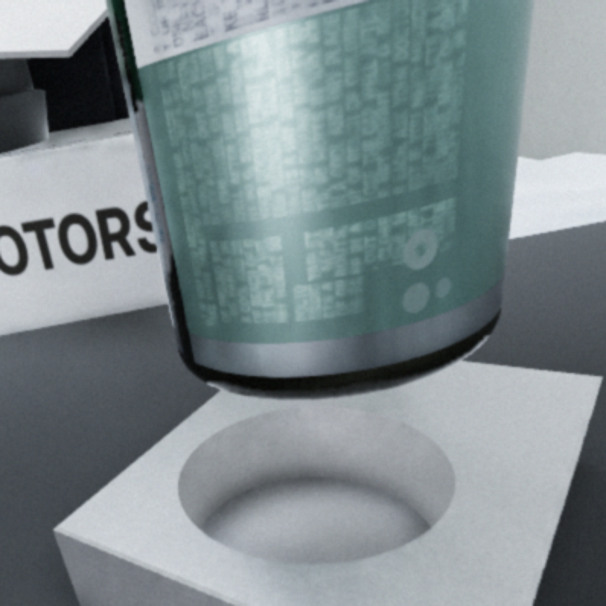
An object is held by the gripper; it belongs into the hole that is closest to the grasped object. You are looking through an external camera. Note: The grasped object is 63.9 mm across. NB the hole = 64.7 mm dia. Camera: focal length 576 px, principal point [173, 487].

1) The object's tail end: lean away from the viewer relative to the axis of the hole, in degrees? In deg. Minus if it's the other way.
1
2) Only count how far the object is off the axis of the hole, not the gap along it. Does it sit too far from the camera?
Yes.
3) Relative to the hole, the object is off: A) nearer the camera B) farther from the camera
B
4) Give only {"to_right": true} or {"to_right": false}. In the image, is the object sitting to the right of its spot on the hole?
{"to_right": true}
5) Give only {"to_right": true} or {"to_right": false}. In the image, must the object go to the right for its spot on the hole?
{"to_right": false}
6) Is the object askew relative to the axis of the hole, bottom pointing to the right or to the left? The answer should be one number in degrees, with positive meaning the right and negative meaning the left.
3
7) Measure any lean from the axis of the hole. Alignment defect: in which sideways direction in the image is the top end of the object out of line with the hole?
Left
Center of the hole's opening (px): [308, 471]
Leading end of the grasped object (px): [328, 339]
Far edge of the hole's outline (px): [309, 407]
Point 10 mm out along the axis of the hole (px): [307, 436]
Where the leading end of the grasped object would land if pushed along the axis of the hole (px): [328, 463]
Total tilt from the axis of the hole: 3 degrees
